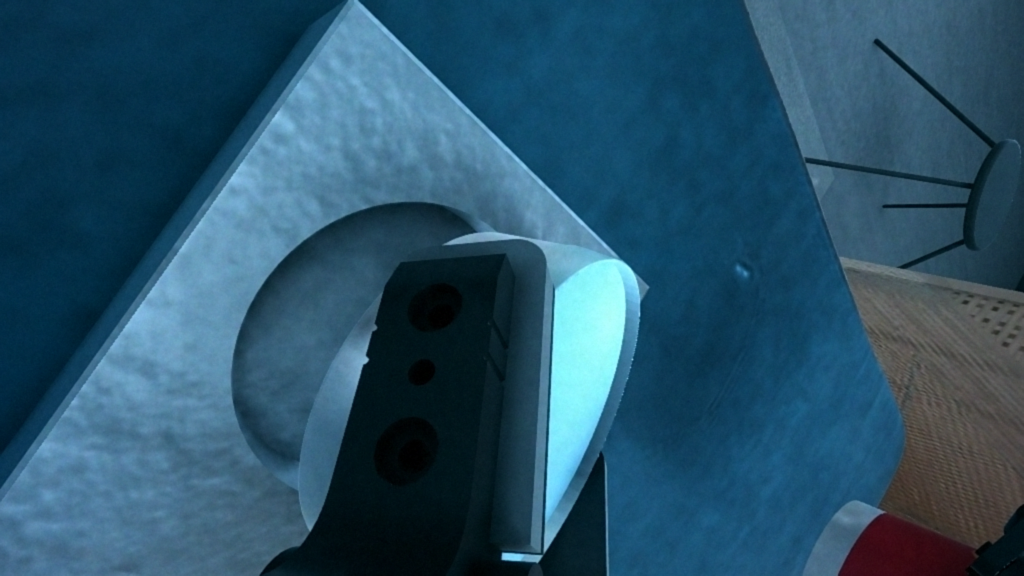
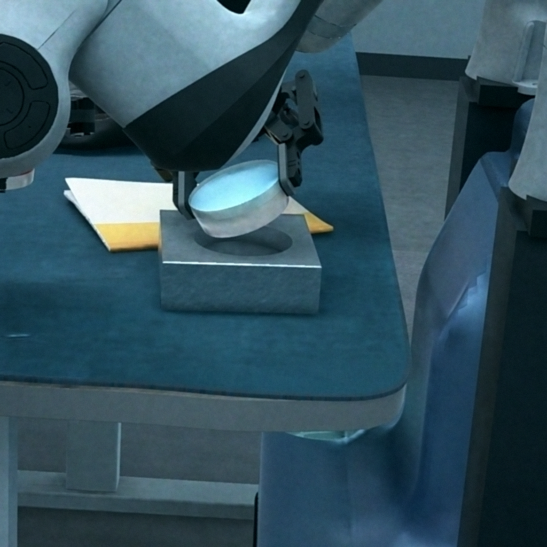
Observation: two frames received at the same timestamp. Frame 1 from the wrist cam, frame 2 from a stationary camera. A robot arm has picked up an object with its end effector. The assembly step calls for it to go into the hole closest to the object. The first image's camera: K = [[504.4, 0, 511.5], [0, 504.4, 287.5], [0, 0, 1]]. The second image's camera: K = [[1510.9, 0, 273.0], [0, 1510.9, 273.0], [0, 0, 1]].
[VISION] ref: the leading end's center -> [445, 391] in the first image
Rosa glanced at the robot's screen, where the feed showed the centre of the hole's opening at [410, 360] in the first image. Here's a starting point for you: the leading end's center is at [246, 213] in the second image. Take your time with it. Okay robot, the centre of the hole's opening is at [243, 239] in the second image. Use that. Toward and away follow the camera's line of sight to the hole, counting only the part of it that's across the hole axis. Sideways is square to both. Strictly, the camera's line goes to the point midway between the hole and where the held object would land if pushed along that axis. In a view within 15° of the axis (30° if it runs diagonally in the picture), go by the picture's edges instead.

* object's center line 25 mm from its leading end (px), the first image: [541, 447]
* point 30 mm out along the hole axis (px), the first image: [466, 413]
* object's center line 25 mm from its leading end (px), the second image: [235, 186]
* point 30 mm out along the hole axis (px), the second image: [245, 203]
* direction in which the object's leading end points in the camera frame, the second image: [0.33, 0.83, 0.45]
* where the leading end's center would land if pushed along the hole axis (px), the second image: [244, 239]
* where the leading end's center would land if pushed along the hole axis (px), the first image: [407, 355]
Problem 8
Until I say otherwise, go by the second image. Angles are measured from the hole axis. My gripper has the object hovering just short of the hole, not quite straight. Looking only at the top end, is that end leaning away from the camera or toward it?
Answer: Toward the camera.
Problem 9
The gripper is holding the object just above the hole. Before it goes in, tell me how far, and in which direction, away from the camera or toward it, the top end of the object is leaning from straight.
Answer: 8 degrees, toward the camera
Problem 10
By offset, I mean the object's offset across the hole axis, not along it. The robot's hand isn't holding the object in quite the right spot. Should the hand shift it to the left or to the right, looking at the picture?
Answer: It should shift it to the left.
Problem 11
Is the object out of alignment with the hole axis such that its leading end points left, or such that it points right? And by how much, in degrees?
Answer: right, 23 degrees
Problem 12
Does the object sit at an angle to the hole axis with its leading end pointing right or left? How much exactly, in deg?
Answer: right, 23 degrees
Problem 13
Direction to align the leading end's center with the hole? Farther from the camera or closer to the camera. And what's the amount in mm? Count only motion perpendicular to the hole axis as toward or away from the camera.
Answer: farther, 1 mm
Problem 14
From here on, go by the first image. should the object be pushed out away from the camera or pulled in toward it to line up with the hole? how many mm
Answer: pushed out away from the camera, 1 mm
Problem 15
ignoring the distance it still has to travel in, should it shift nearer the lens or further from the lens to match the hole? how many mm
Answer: further from the lens, 1 mm
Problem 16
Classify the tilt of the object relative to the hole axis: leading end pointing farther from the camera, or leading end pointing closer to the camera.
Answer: closer
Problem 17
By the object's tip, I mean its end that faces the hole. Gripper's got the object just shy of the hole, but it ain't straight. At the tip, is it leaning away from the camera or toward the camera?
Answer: Toward
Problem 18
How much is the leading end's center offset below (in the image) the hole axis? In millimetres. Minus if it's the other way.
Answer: 0
